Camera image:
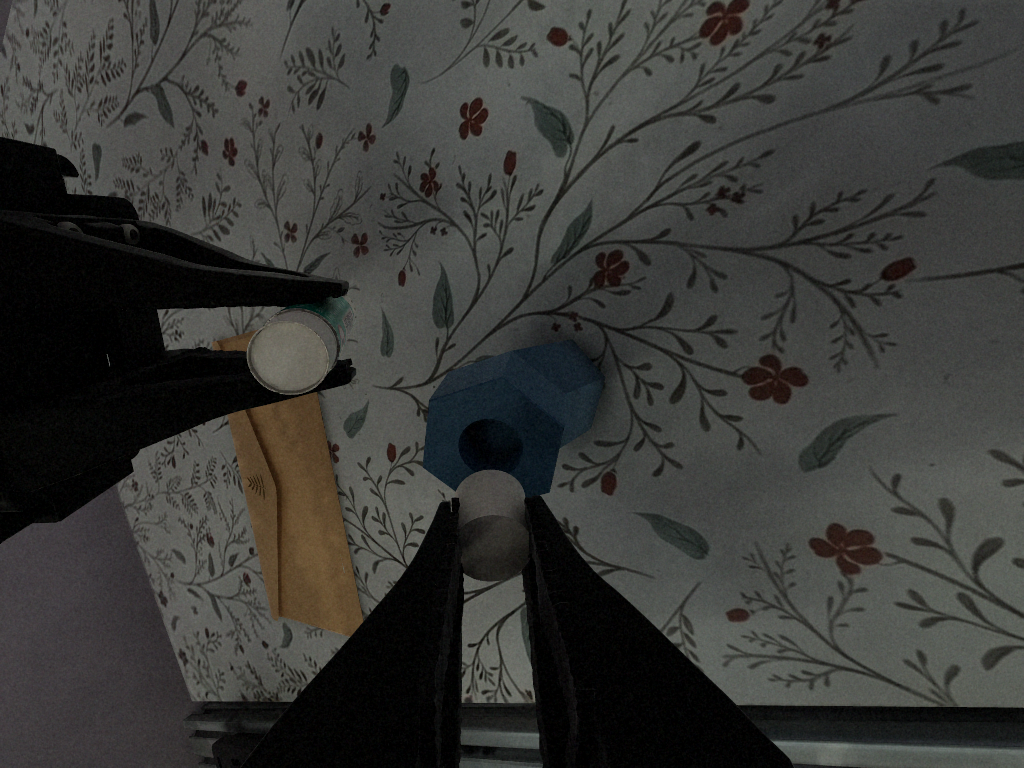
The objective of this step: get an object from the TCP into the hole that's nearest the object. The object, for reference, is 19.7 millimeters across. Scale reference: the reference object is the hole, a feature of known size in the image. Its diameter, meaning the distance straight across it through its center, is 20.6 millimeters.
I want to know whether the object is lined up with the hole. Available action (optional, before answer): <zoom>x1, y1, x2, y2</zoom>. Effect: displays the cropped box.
<zoom>410, 370, 630, 590</zoom>
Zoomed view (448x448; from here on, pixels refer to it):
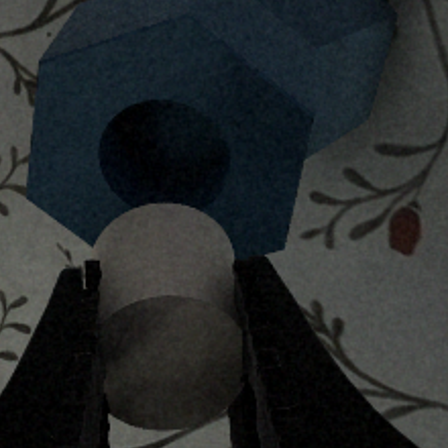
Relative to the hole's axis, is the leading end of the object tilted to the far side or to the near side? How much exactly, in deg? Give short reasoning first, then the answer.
If it were straight, the object would be seen about 37° from end-on
It's seen about 34° from end-on
Its rear end leans 37 - 34 = 3° to the near side, so its leading end points to the far side
Answer: 3 degrees to the far side
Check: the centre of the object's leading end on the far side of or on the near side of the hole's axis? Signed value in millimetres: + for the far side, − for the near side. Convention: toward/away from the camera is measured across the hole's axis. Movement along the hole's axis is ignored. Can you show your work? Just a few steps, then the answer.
Leading end at [162, 265], hole at [163, 159]
Gap along the axis ≈ 19.7 mm
Pushed straight in, it lands at [182, 190]
Its miss has a component of 23.8 px to the far side
Scale that way ≈ 5.56 px/mm
Offset = 23.8 / 5.56 = 4.3 mm
Answer: 4.3
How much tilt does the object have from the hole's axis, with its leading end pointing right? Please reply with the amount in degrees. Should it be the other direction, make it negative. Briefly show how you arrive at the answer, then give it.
Leading end at [162, 265]
20 mm back along its center line: [167, 363]
If it were straight, that would be at [136, 366]
The difference has a component of 29.2 px right
At about 8.5 px/mm, that's 29.2 / 8.5 = 3.4 mm
Its rear end leans asin(3.4 / 20) = 10° that way, so its leading end points left
Answer: -10
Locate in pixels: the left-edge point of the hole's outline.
[100, 141]
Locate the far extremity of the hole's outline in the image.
[148, 214]
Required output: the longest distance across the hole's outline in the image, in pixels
133
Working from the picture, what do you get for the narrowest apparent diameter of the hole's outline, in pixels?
115
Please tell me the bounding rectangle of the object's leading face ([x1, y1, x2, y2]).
[90, 202, 233, 324]
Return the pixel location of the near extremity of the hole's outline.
[180, 102]
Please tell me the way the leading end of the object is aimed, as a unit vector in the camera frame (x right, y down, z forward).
[-0.07, -0.35, 0.94]
